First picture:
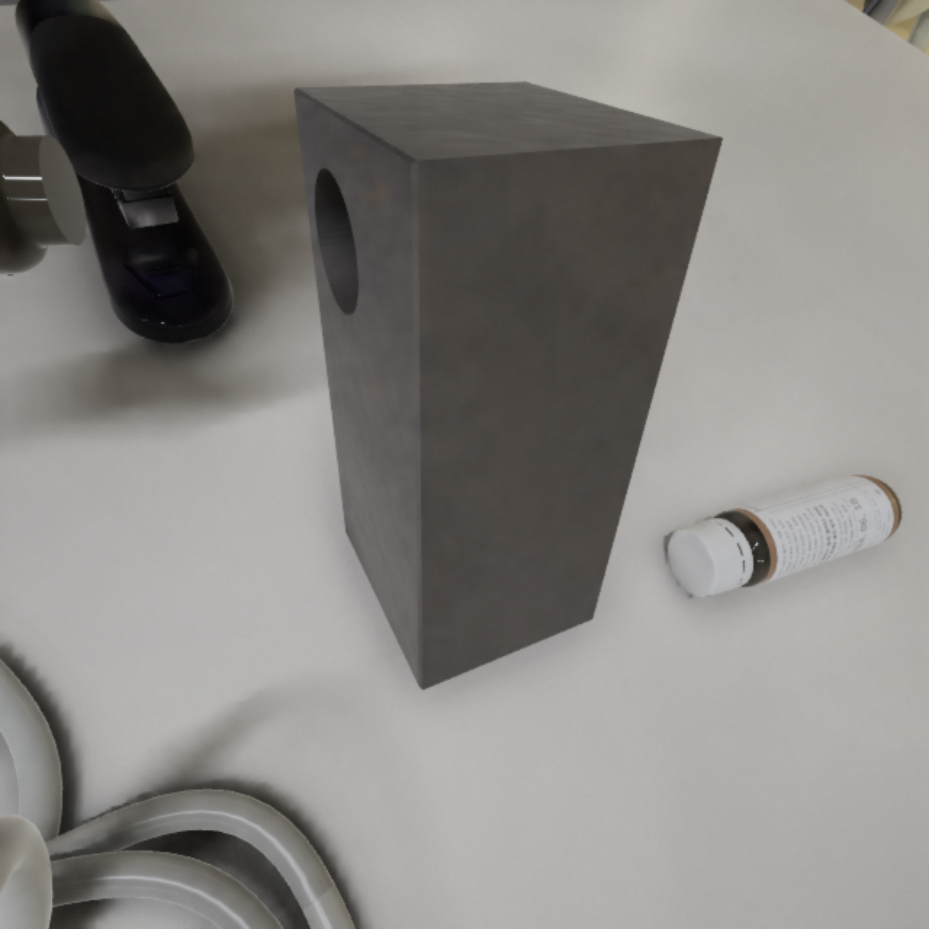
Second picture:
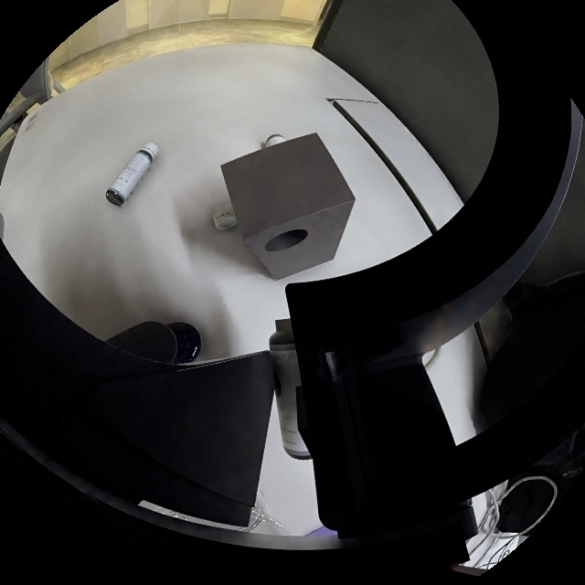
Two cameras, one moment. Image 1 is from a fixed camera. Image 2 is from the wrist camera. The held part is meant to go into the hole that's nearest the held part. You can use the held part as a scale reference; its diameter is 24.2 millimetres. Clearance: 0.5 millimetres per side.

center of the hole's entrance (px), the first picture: [335, 245]
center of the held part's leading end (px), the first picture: [64, 192]
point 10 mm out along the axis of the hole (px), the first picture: [279, 252]
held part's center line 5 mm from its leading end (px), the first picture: [29, 193]
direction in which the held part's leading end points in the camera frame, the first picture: [0.98, -0.11, 0.19]
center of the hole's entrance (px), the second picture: [286, 241]
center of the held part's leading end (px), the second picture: [291, 318]
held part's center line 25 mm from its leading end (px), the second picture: [297, 369]
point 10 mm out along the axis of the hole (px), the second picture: [292, 257]
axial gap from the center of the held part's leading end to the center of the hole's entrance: 40.1 mm
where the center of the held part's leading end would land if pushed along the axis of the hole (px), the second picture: [264, 242]
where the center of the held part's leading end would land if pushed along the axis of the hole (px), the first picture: [312, 173]
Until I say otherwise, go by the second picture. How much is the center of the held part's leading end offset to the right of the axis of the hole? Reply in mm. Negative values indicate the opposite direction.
-11.2
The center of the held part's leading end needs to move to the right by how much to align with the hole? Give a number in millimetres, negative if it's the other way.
11.2
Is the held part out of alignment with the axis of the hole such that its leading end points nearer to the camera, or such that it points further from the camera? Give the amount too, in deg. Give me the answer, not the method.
1° nearer
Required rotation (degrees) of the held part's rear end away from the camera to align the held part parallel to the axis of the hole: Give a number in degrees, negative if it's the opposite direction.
-1
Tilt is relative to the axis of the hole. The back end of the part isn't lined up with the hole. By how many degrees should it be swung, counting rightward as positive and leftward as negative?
+14°
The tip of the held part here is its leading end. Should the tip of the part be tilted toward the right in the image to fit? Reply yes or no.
no
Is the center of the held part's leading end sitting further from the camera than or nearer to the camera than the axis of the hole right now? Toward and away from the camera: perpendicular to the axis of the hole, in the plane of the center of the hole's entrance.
nearer
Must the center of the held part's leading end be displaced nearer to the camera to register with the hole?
no
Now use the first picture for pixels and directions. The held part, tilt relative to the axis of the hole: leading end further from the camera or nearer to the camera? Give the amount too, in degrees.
13° nearer
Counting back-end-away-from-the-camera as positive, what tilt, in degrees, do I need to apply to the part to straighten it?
-13 degrees
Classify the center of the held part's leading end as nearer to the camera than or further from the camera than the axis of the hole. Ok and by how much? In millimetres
7.8 mm further
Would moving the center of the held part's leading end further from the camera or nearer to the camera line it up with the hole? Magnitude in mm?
7.8 mm nearer
